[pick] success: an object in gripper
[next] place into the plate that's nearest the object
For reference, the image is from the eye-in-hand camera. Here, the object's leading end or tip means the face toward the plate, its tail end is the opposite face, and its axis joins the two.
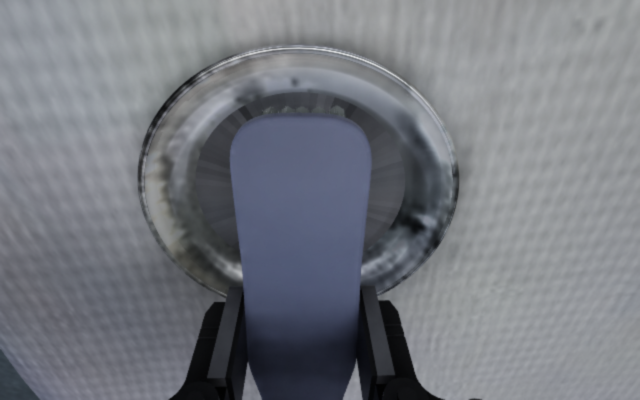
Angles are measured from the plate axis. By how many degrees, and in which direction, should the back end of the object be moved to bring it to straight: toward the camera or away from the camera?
8°, away from the camera

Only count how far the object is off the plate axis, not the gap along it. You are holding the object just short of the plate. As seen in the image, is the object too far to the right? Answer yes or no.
Yes

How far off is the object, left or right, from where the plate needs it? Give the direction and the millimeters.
1 mm right

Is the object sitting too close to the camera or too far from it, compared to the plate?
Too close

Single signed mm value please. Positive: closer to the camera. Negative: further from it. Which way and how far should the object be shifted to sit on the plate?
-7

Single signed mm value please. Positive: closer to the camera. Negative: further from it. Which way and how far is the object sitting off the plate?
7
